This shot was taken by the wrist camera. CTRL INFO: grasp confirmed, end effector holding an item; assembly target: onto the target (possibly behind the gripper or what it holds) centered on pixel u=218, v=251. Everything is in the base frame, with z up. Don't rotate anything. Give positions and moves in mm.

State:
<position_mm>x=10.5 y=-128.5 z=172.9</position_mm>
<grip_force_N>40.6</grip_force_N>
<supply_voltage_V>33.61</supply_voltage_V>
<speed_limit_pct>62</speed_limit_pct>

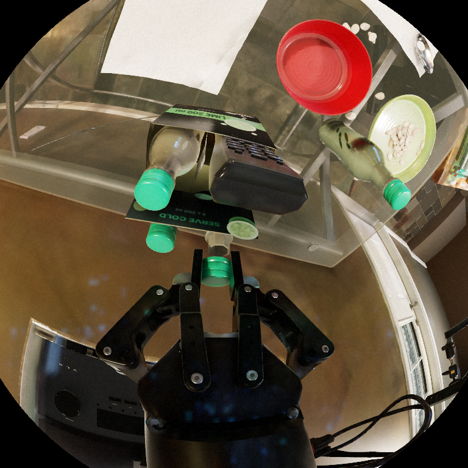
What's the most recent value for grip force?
40.6 N
